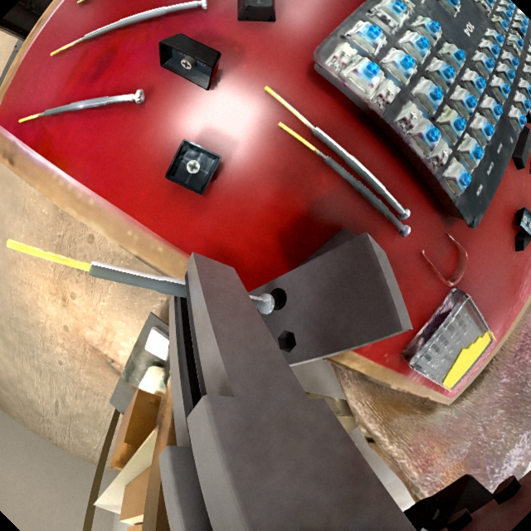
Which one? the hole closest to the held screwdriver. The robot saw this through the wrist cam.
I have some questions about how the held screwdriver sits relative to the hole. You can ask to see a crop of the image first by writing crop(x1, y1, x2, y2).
crop(220, 260, 320, 360)
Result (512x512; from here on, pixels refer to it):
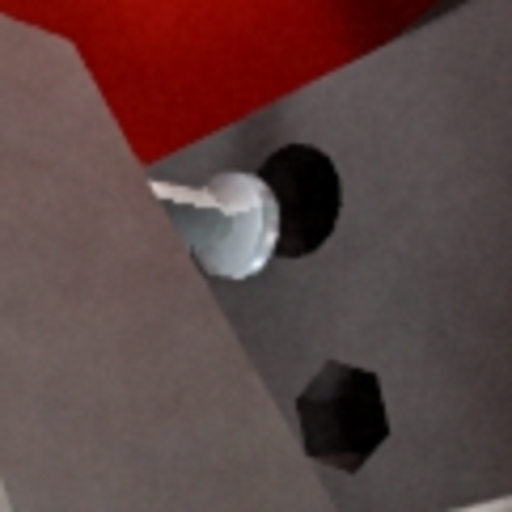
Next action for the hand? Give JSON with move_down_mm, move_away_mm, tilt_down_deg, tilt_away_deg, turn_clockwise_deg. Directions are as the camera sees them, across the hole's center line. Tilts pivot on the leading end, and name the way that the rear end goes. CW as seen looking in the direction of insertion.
{"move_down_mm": -2.3, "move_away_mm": -3.6, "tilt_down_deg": 1, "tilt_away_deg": -5, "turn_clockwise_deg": 0}
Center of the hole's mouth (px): (294, 200)
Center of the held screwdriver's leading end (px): (245, 226)
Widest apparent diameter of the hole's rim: 116 px
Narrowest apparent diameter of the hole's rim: 90 px
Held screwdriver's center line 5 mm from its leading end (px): (191, 217)
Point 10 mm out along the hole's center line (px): (193, 182)
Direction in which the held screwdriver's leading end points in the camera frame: [0.71, 0.23, 0.66]
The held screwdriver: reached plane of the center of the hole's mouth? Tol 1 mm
Yes
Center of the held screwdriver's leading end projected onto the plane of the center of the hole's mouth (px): (248, 227)
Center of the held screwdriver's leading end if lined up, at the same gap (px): (291, 200)
